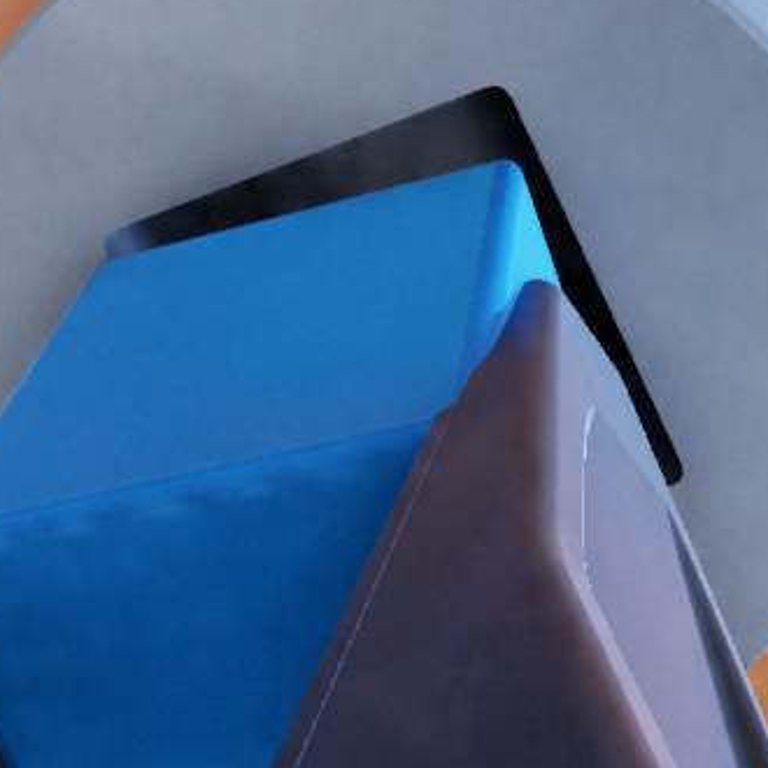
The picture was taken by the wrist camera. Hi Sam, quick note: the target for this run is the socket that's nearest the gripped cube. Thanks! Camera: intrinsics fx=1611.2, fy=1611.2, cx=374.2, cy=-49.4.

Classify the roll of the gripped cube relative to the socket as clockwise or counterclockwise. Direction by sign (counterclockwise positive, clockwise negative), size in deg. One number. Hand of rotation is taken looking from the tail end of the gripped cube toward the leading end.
-6.3
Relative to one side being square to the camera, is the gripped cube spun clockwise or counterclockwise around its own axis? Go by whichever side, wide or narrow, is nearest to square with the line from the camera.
counterclockwise
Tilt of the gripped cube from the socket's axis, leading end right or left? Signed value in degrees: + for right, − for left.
0.0
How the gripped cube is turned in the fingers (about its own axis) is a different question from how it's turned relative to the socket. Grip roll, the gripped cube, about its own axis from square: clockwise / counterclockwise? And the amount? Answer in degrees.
clockwise, 5.3°
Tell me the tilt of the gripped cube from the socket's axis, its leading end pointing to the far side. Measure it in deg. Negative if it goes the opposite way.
-0.3
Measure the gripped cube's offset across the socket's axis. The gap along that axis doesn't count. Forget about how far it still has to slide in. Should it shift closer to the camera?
Yes
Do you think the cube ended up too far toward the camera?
No
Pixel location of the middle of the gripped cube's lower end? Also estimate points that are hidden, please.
(374, 408)
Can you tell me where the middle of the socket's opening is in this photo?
(391, 359)
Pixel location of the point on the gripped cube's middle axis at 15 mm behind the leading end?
(334, 556)
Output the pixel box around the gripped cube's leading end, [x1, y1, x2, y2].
[93, 150, 654, 636]
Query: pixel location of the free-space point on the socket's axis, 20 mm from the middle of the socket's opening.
(341, 550)
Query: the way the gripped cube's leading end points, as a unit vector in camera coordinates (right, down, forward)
[0.15, -0.28, 0.95]
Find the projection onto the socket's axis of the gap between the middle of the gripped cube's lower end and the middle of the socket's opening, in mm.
2.6 mm
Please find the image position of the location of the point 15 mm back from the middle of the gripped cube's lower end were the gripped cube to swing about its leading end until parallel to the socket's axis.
(334, 555)
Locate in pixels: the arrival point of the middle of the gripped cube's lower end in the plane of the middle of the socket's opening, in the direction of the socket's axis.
(379, 387)
